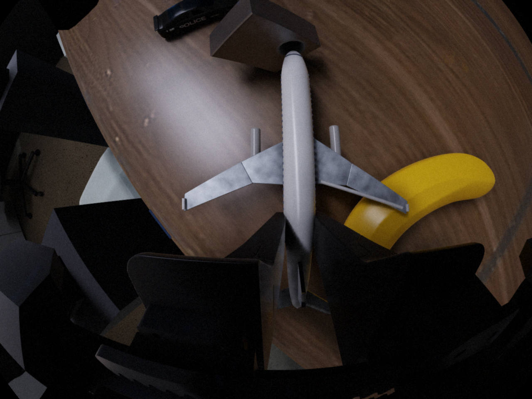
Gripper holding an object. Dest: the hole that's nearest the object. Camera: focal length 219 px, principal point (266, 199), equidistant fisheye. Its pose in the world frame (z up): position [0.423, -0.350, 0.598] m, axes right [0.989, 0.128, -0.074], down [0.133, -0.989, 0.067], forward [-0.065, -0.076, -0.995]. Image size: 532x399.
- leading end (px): (293, 52)
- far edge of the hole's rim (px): (293, 55)
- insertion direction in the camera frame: [-0.13, -0.99, -0.06]
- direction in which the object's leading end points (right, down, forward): [-0.01, -1.00, 0.02]
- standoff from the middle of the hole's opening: 3 mm
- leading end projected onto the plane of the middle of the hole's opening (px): (292, 48)
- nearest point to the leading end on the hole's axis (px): (292, 51)
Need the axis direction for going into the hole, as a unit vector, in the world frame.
[-0.25, 0.97, 0.00]
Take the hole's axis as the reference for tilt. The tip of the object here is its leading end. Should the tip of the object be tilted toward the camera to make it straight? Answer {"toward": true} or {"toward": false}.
{"toward": true}
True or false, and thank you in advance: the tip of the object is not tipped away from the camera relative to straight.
False
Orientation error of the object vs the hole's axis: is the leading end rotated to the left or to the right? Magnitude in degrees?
5 deg right
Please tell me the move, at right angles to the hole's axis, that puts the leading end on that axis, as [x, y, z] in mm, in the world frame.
[-0.2, -0.1, 0.1]
